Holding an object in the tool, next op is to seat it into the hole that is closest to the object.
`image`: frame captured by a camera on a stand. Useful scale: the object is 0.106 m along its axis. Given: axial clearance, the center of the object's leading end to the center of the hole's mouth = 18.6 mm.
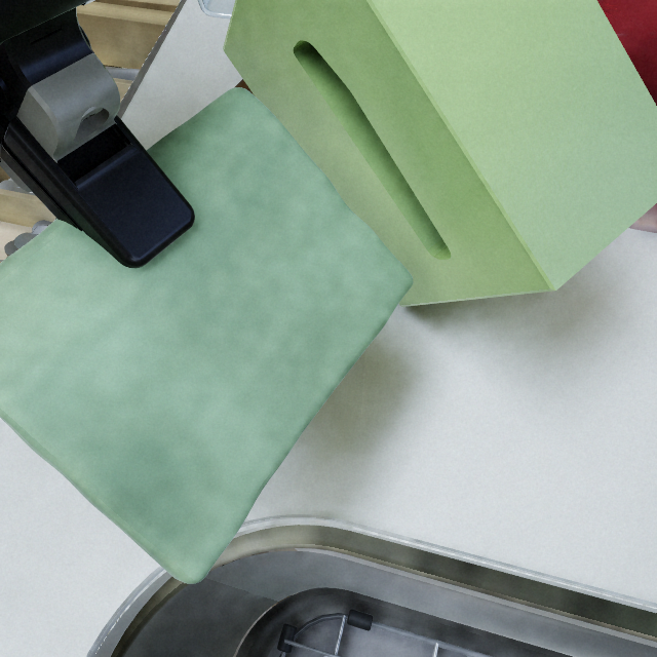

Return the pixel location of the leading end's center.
(327, 185)
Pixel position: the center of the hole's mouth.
(375, 152)
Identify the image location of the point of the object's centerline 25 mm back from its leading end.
(278, 236)
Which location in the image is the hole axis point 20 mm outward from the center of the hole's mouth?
(324, 189)
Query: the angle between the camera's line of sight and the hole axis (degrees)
63°
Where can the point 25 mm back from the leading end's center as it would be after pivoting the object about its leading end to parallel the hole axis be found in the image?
(259, 234)
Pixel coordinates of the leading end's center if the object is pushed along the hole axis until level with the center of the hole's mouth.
(374, 152)
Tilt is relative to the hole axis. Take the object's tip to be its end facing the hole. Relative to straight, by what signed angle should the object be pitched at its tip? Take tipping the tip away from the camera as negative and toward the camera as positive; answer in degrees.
+20°
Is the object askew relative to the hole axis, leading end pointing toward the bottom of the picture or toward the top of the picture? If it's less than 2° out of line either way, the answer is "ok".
Up
